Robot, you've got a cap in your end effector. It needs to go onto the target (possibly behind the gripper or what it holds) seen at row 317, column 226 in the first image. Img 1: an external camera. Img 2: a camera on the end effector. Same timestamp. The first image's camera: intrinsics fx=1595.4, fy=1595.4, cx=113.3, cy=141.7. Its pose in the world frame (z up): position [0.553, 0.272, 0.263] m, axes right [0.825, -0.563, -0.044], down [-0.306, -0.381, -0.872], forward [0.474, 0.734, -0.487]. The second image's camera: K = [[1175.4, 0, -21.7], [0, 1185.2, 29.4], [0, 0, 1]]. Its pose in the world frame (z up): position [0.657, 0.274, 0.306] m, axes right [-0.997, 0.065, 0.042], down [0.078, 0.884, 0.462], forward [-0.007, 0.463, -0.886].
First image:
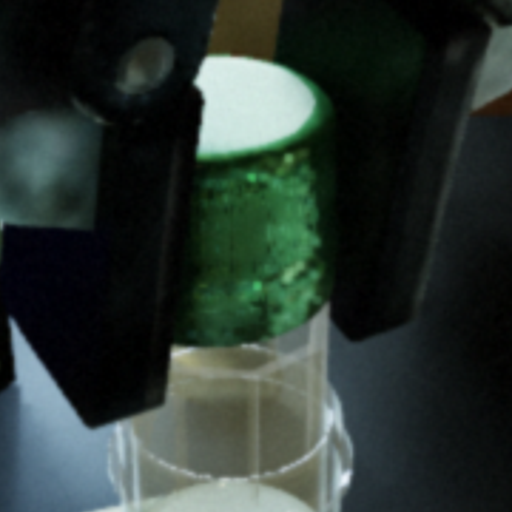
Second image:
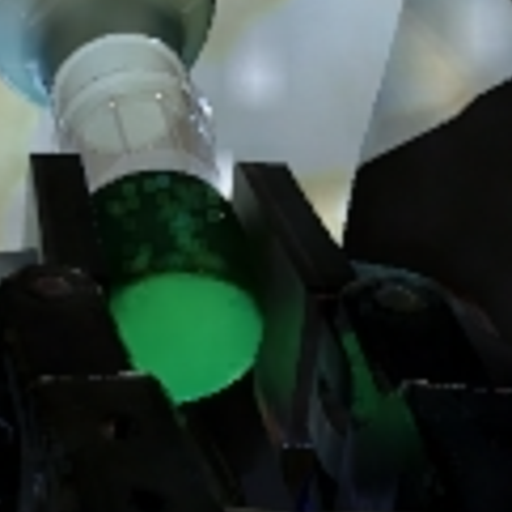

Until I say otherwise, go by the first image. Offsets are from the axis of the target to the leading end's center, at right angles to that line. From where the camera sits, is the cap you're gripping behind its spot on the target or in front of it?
Behind
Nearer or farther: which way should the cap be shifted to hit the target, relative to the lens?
Nearer
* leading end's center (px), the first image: (210,278)
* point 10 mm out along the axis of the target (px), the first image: (225,232)
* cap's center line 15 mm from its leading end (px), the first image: (207,147)
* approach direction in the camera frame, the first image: [0.04, 0.87, 0.49]
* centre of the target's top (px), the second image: (155,207)
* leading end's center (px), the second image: (150,240)
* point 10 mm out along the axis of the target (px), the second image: (168,251)
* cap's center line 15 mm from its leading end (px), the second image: (168,313)
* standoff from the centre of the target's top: 2.1 mm
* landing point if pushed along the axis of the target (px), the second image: (148,230)
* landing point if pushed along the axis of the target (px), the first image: (210,295)
